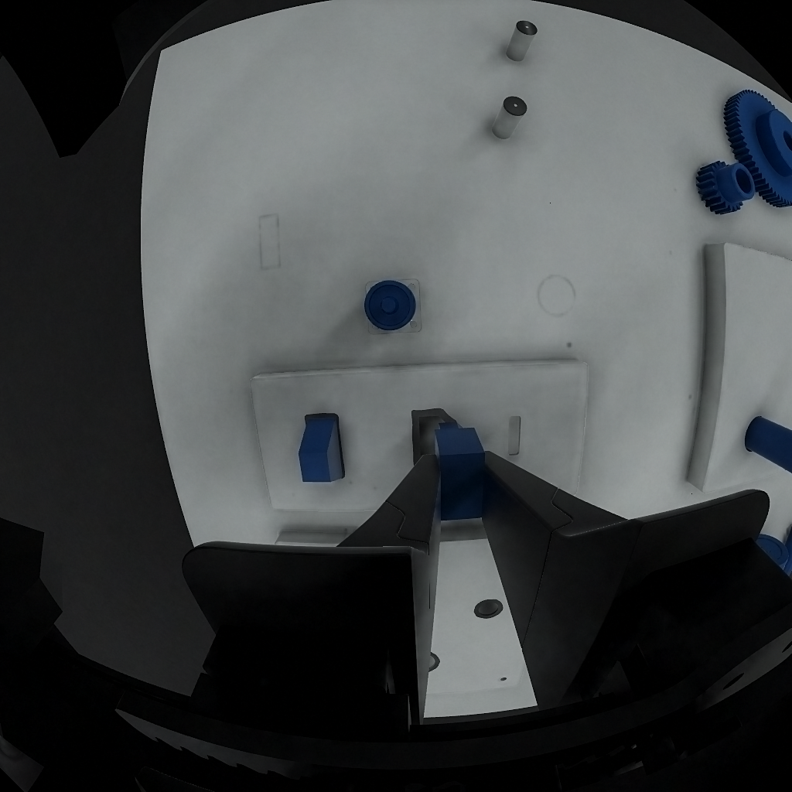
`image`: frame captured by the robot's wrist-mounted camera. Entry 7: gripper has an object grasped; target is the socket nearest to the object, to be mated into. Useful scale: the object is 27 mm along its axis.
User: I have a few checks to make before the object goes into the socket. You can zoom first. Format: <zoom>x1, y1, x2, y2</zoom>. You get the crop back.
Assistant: <zoom>390, 360, 530, 500</zoom>
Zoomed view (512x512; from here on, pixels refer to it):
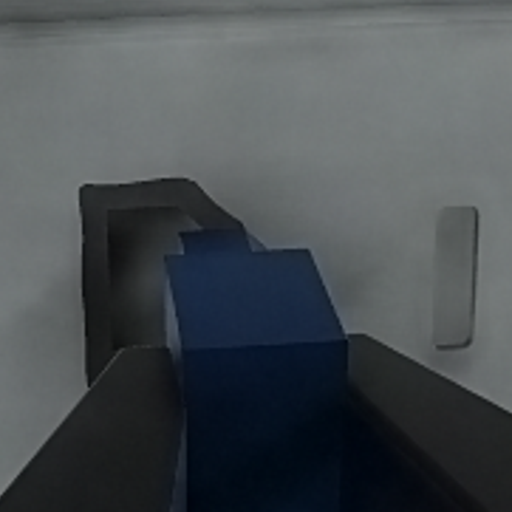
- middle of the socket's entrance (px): (164, 303)
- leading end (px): (223, 313)
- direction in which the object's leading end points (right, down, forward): [0.02, -0.32, 0.95]
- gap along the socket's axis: 1.0 mm
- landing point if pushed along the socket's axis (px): (221, 309)
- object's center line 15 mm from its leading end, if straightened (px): (241, 379)
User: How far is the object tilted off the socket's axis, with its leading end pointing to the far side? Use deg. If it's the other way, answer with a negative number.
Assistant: -5
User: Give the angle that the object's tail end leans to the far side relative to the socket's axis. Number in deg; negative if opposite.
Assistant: 5
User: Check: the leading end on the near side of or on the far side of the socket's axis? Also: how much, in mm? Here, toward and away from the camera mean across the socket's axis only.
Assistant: far side, 1.9 mm
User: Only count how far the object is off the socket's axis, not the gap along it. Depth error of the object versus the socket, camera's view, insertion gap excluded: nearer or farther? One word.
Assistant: farther
